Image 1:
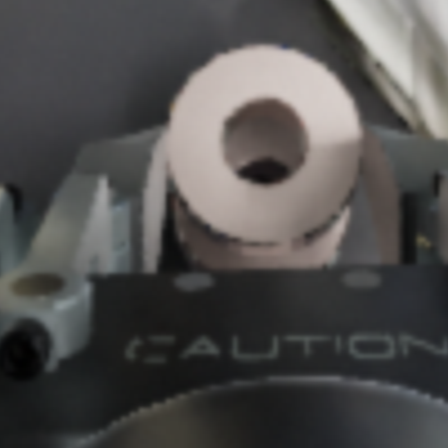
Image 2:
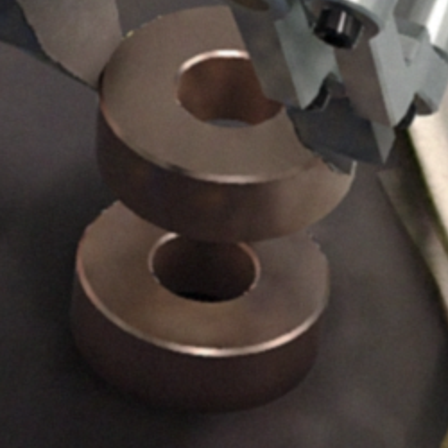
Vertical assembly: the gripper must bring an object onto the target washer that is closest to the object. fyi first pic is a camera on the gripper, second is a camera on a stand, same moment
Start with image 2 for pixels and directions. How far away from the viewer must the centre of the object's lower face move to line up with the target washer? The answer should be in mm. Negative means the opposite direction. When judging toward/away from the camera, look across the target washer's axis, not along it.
-3
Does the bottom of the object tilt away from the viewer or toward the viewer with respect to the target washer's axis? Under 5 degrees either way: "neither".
neither
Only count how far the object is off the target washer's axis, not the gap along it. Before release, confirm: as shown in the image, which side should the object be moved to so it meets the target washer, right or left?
Left
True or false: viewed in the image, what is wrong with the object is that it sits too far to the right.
True
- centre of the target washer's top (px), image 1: (261, 196)
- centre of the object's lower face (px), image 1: (263, 155)
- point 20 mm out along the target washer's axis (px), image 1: (265, 170)
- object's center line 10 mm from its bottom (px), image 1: (264, 144)
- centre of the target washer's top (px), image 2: (204, 264)
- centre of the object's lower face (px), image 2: (225, 155)
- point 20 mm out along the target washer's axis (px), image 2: (218, 166)
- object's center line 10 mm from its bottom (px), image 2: (229, 106)
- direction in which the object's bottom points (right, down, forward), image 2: [-0.03, 0.74, 0.68]
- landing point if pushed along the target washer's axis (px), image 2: (210, 252)
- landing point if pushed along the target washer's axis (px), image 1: (260, 182)
